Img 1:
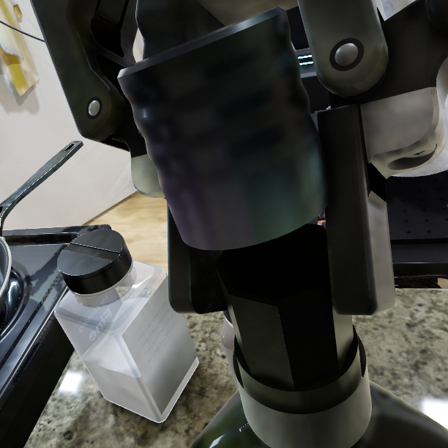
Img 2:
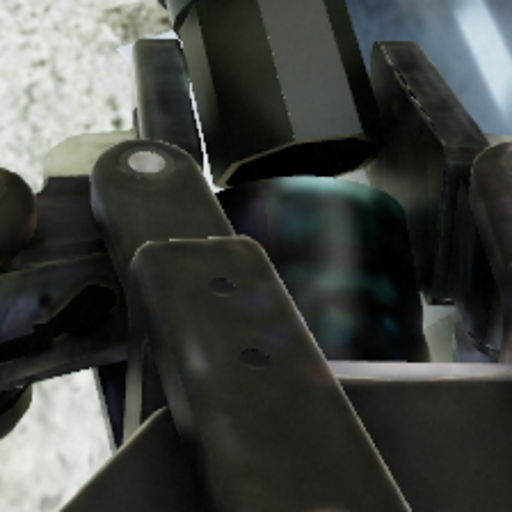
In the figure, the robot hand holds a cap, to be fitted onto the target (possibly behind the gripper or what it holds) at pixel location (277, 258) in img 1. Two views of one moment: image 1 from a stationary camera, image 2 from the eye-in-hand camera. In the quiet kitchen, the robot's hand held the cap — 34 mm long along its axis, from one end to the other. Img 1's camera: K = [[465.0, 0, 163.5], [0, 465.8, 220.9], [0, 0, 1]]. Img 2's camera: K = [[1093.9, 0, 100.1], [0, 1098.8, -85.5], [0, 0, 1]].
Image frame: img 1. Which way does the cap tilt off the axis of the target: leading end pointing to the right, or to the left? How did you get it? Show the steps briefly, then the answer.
Leading end at (253, 209)
30 mm back along its center line: (204, 61)
If it were straight, that would be at (221, 63)
The difference has a component of 17.8 px to the left
At about 5.91 px/mm, that's 17.8 / 5.91 = 3.0 mm
Its rear end leans asin(3.0 / 30) = 6° that way, so its leading end points to the right
=> right
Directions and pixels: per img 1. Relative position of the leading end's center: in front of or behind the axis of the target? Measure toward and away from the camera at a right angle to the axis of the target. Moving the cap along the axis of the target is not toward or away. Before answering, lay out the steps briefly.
Img 1: leading end at (253, 209), target at (277, 258)
Img 2: leading end at (291, 228), target at (300, 166)
Let g be the gap along the axis, d the offset away from img 1's camera, and s the offset to the right in img 1
s ≈ -2.7 mm
In img 1 it looks 10.3 mm out along the axis: 0.75 g + 0.66 d + 0.01 s = 10.3
In img 2 it looks 7.7 mm out along the axis: 0.97 g - 0.26 d - 0.03 s = 7.7
Solving: g = 9.2 mm, d = 5.2 mm
=> behind
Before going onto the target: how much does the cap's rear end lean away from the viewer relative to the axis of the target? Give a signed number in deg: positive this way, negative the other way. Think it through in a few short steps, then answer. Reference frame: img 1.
If it were straight, the cap would be seen about 55° from end-on
It's seen about 68° from end-on
Its rear end leans 68 - 55 = 13° away from the viewer, so its leading end points toward the viewer
=> +13
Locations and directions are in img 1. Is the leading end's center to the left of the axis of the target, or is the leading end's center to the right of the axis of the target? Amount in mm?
left, 2.7 mm
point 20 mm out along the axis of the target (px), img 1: (261, 174)
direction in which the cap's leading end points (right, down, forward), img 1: [0.35, 0.87, 0.33]
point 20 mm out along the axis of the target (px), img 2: (338, 309)
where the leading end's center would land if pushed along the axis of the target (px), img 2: (274, 163)
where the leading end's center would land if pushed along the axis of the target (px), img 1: (260, 244)
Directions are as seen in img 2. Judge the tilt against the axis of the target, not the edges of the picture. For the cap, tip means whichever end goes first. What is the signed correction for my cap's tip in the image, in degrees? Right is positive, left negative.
-8°
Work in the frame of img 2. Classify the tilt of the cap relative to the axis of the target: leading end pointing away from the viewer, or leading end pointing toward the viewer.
away
